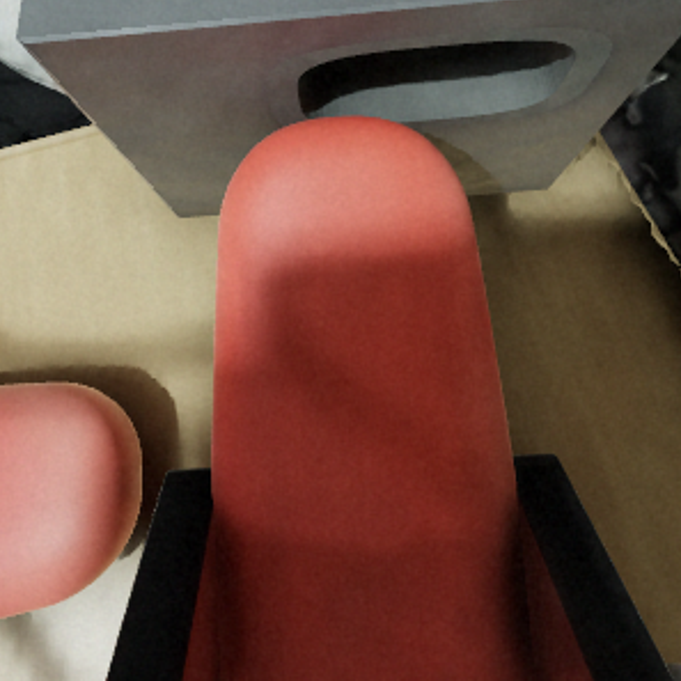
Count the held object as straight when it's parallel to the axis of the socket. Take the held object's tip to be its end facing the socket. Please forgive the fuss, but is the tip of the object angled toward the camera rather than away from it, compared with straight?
Yes
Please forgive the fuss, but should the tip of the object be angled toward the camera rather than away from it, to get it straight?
No
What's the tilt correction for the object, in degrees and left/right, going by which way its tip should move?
3° left
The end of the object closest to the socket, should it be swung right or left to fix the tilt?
It should be swung left.
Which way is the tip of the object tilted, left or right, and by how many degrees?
Right, 3 degrees
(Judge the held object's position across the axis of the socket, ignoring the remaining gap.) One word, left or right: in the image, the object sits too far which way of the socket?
left
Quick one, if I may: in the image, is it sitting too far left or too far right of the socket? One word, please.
left
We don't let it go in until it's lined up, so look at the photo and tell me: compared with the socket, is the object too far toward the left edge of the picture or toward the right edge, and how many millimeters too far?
Toward the left edge, 14 mm
